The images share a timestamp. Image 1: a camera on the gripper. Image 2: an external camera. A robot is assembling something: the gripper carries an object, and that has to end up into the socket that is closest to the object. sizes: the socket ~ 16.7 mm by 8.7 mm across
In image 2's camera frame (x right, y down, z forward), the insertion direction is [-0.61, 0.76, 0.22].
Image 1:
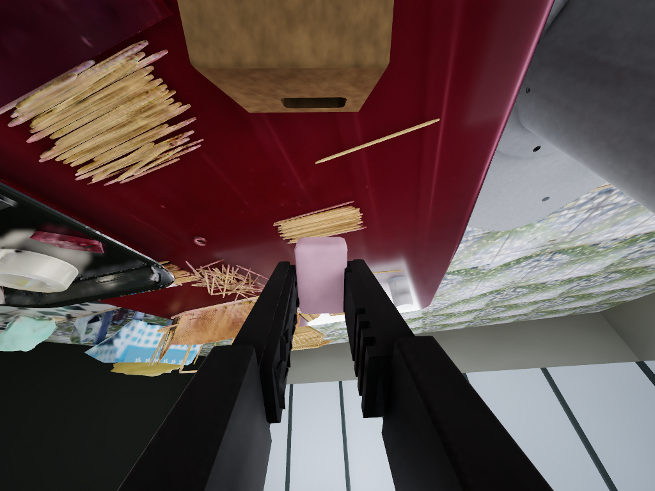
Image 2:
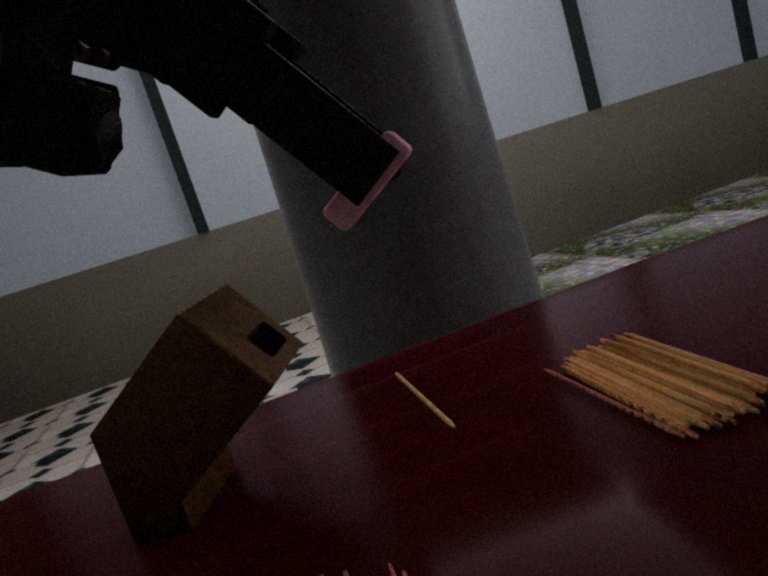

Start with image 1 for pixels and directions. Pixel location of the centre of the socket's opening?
(314, 103)

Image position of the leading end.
(320, 239)

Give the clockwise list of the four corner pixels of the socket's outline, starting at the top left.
(279, 97), (347, 97), (343, 107), (285, 108)

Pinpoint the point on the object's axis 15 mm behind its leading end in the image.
(322, 281)

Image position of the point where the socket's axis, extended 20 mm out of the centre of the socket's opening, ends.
(316, 182)

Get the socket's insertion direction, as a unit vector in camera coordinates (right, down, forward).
[-0.02, -0.93, -0.36]

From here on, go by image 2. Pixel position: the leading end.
(336, 220)

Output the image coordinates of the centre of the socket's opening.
(267, 338)

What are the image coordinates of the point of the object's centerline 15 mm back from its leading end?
(373, 174)

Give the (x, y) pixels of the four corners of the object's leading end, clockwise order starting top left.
(319, 213), (329, 207), (352, 226), (345, 234)

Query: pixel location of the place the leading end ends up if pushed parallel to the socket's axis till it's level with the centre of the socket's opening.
(255, 327)

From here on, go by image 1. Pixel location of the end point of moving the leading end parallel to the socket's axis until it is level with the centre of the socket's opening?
(316, 97)

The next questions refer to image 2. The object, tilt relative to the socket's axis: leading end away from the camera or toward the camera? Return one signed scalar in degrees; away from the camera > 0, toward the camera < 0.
0.2

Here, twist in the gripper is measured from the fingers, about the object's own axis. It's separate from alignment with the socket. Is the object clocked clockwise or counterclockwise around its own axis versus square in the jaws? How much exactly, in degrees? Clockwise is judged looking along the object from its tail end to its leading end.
2.3 degrees counterclockwise

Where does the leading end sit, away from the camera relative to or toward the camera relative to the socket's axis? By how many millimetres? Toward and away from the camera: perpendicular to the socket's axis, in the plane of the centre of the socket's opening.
0.9 mm away

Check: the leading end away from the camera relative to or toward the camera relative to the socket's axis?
Away

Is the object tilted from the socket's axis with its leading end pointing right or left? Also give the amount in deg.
1.3 degrees left

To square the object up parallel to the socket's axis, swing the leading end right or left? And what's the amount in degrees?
1.3 degrees right

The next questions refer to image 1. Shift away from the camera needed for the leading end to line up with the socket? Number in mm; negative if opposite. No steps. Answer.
4.4

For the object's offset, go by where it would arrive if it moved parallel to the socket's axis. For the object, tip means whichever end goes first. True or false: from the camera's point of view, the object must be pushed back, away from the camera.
True

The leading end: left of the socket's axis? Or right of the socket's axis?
Right

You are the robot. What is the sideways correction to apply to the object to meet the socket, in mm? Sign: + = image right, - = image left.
-0.6 mm

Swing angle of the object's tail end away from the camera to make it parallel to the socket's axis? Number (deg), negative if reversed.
-1.3

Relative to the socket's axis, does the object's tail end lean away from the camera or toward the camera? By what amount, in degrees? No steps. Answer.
1.3 degrees away
